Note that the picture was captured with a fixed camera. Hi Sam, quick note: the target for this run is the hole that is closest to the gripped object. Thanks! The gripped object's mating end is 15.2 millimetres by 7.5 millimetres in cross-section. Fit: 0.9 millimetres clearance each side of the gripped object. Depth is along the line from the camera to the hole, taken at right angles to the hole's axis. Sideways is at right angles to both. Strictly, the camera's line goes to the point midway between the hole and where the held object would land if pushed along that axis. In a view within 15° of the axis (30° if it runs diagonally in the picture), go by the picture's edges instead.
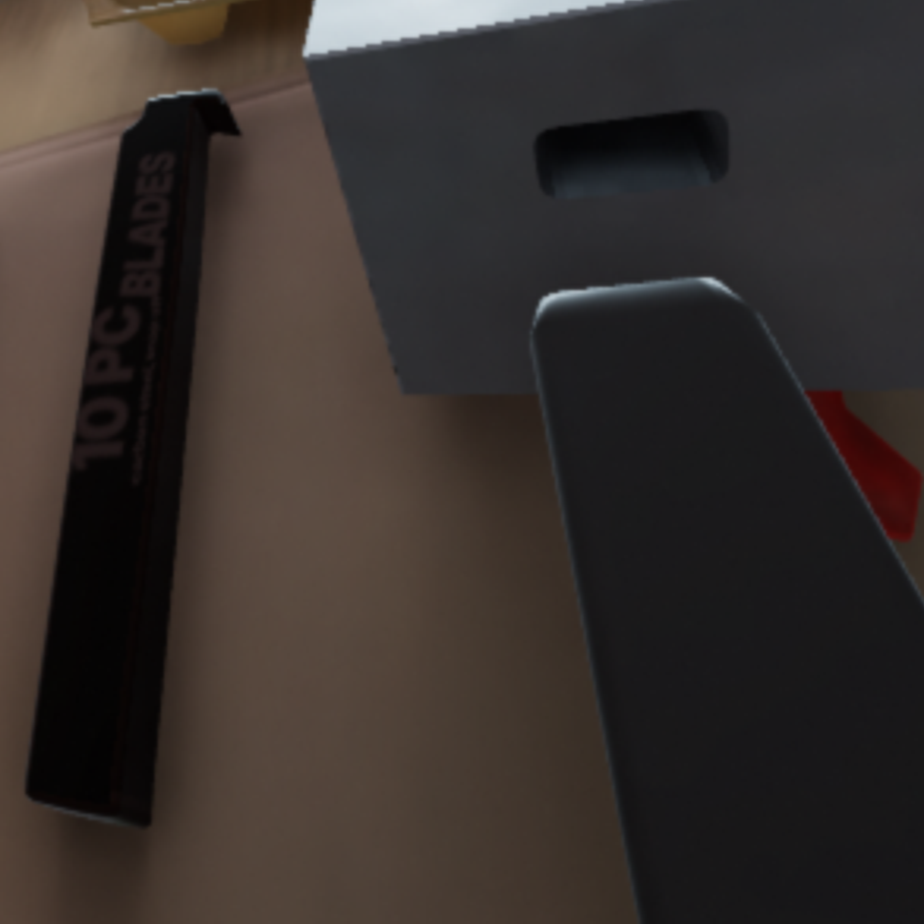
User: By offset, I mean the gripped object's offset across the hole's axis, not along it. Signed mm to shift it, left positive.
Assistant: -3.2 mm
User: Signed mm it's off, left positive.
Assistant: 3.2 mm
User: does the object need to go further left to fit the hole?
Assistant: no
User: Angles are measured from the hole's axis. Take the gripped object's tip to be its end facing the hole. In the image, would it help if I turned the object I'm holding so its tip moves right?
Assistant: Yes
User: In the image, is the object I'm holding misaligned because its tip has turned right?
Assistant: No
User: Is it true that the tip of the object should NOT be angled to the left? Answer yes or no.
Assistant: yes
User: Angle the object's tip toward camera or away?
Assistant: toward
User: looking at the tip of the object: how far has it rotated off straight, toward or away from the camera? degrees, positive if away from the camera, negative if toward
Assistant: +6°
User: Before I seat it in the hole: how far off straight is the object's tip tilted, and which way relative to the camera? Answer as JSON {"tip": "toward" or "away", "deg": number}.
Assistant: {"tip": "away", "deg": 6}
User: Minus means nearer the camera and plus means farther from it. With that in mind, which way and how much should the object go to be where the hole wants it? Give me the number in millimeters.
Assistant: +4.3 mm
